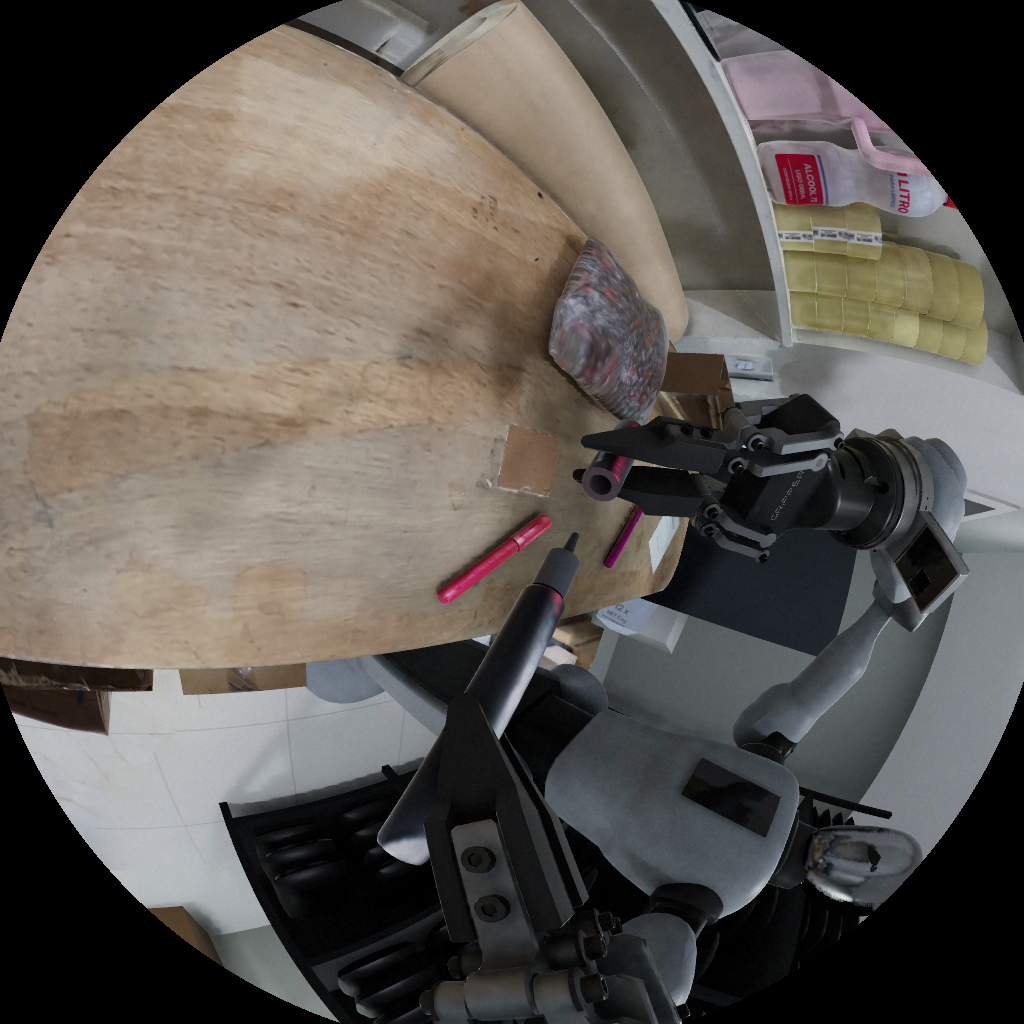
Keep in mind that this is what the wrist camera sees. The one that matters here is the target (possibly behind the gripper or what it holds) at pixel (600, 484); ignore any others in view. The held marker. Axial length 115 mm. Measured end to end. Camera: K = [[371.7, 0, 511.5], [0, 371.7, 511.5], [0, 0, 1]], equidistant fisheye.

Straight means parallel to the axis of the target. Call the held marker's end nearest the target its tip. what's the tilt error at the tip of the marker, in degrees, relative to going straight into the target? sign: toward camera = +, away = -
+4°

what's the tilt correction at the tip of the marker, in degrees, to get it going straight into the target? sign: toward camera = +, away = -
-4°

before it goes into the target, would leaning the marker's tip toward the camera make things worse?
yes

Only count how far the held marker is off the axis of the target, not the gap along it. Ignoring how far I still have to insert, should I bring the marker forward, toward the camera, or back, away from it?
I should bring it forward.

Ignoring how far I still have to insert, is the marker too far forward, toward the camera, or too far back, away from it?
It's too far back.

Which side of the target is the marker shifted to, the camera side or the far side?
The far side, 9.0 mm.

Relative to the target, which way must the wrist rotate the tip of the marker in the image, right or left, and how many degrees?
Right, 4 degrees

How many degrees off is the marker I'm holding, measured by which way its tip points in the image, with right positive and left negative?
-4°
